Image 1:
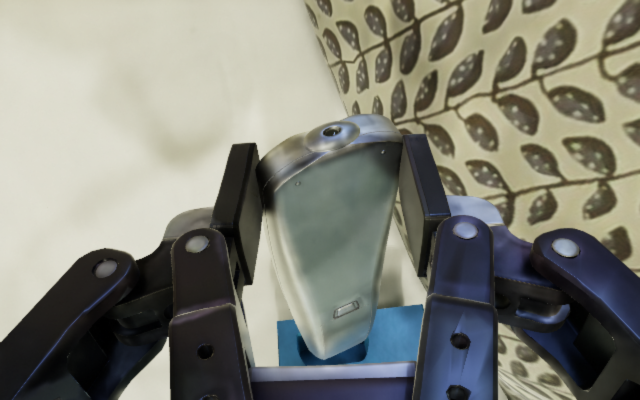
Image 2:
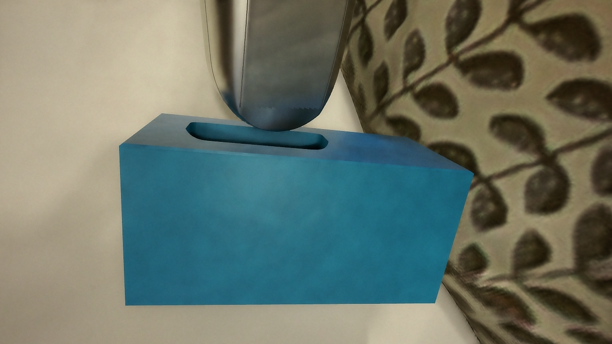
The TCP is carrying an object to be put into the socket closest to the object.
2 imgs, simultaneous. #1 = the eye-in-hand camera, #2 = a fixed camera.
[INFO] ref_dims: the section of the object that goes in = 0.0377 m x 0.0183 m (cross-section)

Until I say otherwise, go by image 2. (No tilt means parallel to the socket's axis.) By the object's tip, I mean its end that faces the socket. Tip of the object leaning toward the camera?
No
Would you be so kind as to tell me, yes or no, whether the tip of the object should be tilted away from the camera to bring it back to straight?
No
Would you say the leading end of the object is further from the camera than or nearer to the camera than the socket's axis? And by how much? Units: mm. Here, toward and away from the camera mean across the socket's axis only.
0.6 mm nearer
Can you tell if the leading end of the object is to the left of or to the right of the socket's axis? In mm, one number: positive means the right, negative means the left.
3.1
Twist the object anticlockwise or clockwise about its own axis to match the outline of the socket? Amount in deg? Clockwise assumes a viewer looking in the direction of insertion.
17 deg clockwise
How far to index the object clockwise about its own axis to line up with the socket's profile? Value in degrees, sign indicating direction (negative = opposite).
17
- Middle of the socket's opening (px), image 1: [333, 345]
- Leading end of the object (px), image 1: [338, 344]
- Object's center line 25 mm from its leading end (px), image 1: [338, 328]
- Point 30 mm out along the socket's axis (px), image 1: [332, 321]
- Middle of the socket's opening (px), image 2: [259, 135]
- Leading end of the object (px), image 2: [271, 127]
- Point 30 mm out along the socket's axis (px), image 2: [270, 25]
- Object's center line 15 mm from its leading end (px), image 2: [276, 74]
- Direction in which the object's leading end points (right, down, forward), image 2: [-0.13, 0.91, 0.40]
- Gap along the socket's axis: 3.0 mm
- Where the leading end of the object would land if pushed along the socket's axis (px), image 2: [270, 137]
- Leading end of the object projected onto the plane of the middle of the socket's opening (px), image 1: [338, 346]
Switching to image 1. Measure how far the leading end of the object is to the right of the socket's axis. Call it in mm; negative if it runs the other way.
3.1
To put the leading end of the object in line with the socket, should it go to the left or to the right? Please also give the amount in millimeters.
3.1 mm left
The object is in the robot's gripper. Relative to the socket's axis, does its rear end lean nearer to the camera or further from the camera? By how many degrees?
6 deg nearer
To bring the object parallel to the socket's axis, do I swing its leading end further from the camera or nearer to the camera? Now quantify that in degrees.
6 deg nearer
